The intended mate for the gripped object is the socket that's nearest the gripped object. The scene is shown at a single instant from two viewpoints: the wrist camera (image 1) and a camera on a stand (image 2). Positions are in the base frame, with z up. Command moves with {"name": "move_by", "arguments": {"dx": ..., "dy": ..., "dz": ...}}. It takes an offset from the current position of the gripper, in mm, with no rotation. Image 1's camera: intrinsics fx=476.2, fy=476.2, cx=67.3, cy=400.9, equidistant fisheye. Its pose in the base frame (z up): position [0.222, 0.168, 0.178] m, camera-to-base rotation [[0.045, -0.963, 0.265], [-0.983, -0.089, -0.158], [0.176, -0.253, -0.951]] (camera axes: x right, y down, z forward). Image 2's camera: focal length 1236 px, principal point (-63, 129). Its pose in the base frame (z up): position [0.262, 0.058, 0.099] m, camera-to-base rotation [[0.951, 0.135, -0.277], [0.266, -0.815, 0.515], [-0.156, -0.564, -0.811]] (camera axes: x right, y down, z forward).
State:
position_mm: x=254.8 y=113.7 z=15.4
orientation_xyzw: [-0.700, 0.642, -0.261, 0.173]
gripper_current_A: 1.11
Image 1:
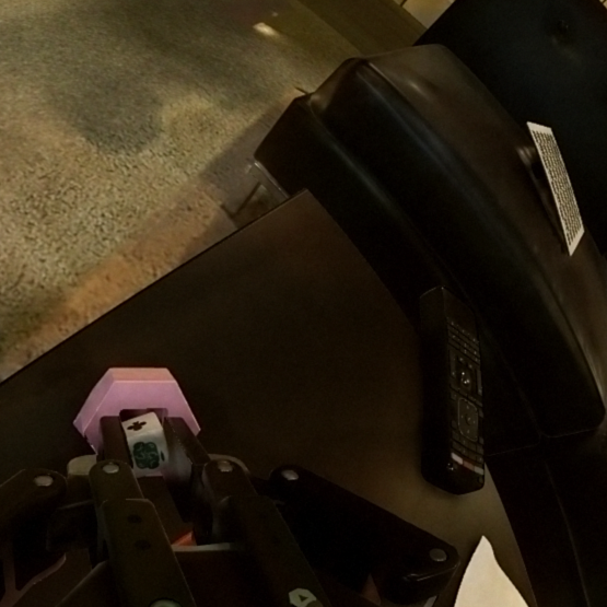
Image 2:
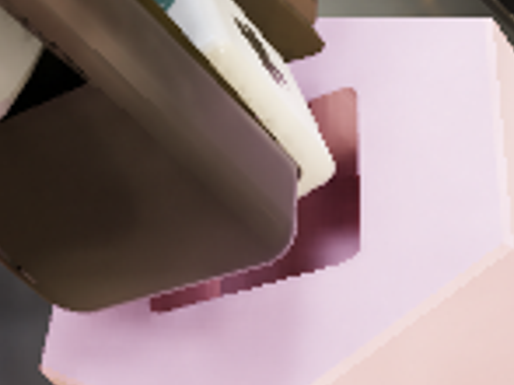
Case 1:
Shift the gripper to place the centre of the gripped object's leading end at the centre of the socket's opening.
{"name": "move_by", "arguments": {"dx": 2.1, "dy": -1.8, "dz": -0.7}}
